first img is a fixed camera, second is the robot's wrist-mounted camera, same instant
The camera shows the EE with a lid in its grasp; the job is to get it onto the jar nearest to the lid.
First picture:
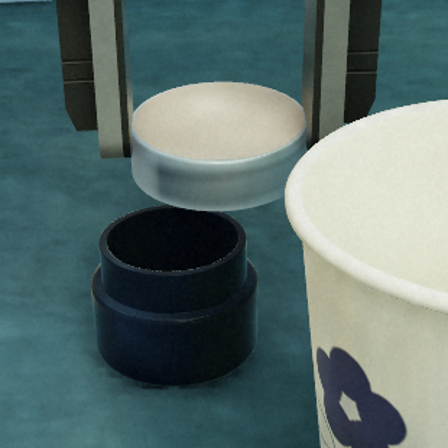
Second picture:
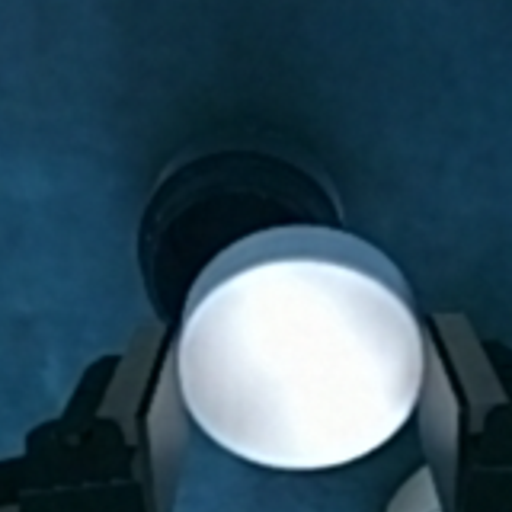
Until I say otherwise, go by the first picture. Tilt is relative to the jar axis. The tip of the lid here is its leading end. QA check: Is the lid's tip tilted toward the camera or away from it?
The tip is tilted 4° away from the camera.
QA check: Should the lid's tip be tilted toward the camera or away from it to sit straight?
The tip should be tilted 4° toward the camera.
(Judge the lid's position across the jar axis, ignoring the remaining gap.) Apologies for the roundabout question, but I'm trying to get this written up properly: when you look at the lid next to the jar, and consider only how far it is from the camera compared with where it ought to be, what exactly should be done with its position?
Move it farther from the camera
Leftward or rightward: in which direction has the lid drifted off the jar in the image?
Rightward
